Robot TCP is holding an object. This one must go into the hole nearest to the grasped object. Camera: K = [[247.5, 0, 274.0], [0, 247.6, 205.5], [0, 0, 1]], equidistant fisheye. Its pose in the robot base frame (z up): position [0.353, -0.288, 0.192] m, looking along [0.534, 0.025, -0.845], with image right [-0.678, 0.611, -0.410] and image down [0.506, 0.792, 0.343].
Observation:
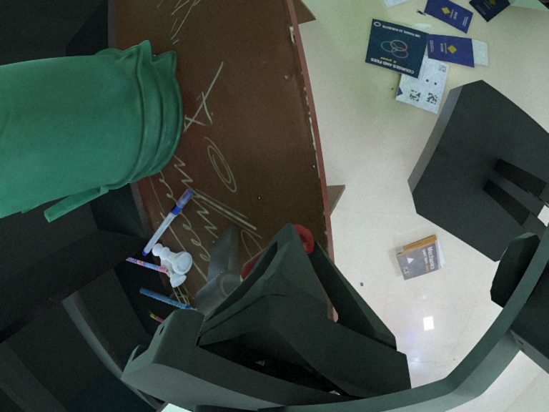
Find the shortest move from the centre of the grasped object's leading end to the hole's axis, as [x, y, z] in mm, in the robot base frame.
[-0.1, 0.8, -3.6]
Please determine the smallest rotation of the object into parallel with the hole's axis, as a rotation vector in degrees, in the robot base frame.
[0, -3, 1]
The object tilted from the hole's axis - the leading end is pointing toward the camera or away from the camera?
away
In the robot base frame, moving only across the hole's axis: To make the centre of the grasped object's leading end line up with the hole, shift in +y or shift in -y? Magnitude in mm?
0.8 mm +y
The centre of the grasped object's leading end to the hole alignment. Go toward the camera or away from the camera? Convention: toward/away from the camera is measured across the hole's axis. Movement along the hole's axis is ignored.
away
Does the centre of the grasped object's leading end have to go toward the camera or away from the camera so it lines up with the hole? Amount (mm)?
3.7 mm away
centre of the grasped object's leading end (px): [244, 278]
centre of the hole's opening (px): [233, 287]
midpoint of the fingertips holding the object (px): [296, 239]
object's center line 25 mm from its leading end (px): [264, 265]
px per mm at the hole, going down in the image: 1.2
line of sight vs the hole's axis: 38°
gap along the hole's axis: 22.1 mm
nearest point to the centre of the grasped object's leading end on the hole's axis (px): [247, 276]
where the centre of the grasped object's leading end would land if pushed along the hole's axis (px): [229, 288]
